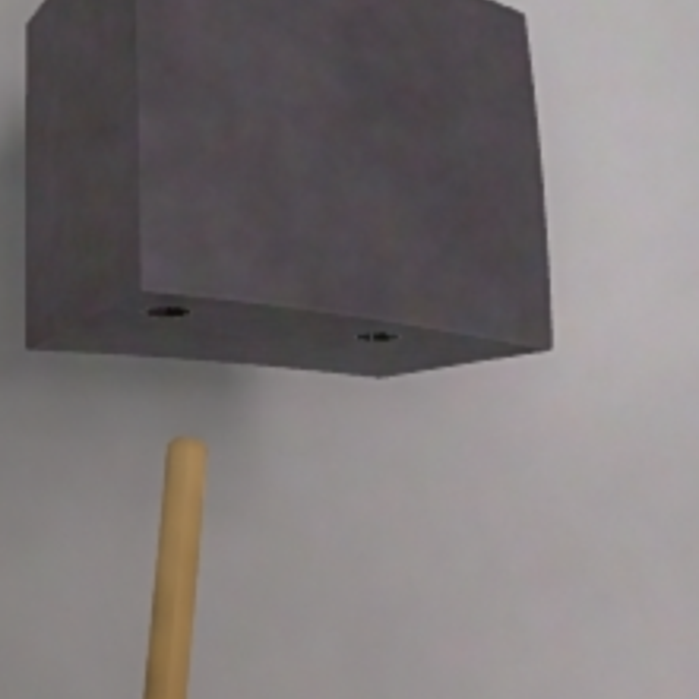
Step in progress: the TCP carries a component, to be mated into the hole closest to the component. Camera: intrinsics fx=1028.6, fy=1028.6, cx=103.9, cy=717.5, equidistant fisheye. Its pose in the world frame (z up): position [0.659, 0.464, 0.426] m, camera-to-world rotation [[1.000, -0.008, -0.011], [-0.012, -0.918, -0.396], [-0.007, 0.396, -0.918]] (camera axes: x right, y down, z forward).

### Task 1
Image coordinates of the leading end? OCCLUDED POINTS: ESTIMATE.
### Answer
[188, 438]
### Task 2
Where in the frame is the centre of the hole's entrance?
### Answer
[166, 312]
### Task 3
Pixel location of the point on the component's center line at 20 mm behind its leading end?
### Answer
[173, 604]
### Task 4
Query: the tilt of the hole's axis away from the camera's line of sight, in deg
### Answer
78 degrees
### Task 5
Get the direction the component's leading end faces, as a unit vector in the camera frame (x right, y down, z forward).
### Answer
[0.08, -0.97, -0.24]
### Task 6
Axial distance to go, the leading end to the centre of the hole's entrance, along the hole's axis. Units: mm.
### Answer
17 mm
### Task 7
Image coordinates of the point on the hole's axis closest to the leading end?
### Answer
[168, 443]
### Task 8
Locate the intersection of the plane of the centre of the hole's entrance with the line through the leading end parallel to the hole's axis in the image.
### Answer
[186, 300]
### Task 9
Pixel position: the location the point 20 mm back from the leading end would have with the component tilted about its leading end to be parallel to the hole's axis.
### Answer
[188, 606]
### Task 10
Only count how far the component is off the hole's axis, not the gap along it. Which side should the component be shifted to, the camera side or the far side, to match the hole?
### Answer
The far side, 7 mm.
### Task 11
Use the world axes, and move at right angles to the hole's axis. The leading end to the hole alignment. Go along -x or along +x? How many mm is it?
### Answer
-x, 2 mm
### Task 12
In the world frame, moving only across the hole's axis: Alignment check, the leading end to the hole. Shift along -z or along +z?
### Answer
-z
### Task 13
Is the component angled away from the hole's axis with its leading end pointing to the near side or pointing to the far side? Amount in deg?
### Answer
near side, 3 degrees
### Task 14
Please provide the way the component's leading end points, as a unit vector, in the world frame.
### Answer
[0.09, 0.98, -0.16]
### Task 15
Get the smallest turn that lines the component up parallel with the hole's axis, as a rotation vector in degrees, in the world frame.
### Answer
[-3, 1, 5]
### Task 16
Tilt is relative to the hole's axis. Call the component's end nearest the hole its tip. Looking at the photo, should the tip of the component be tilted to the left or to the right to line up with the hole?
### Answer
To the left.
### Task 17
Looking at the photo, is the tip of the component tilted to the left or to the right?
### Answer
To the right.
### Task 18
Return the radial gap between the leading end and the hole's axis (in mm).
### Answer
7 mm
